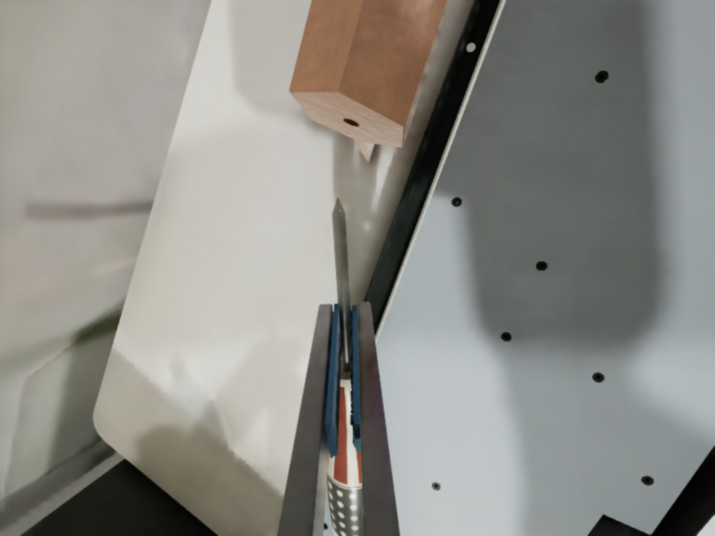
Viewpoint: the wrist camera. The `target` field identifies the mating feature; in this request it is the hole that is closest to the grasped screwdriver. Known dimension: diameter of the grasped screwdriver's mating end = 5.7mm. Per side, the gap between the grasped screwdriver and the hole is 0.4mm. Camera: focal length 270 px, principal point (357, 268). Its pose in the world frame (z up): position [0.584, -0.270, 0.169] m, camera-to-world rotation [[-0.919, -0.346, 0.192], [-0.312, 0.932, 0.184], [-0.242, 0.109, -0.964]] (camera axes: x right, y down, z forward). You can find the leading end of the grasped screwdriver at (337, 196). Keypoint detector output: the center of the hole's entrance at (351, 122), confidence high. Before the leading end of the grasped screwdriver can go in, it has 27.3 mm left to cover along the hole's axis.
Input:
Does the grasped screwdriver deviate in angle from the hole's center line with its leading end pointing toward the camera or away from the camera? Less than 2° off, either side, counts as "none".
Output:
none
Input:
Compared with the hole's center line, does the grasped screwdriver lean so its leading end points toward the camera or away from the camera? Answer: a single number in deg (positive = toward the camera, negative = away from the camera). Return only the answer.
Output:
0
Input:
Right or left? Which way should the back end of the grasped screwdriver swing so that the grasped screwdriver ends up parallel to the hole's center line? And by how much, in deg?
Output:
Left, 21°
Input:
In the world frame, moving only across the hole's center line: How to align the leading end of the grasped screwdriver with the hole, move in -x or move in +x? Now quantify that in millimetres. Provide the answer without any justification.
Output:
+x, 2 mm
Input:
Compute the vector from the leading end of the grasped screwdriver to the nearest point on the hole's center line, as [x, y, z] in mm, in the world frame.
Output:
[2.2, 0.0, 3.1]
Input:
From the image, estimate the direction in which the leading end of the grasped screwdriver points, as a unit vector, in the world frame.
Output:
[0.33, -0.94, 0.13]
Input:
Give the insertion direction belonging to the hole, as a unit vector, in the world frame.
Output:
[0.00, -1.00, 0.00]
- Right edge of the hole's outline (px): (359, 125)
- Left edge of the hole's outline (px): (343, 119)
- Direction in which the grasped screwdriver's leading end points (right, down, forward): [-0.04, -0.97, -0.23]
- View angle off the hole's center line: 74°
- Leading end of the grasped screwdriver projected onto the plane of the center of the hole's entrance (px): (358, 127)
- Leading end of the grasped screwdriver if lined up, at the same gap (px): (330, 193)
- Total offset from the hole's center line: 4 mm
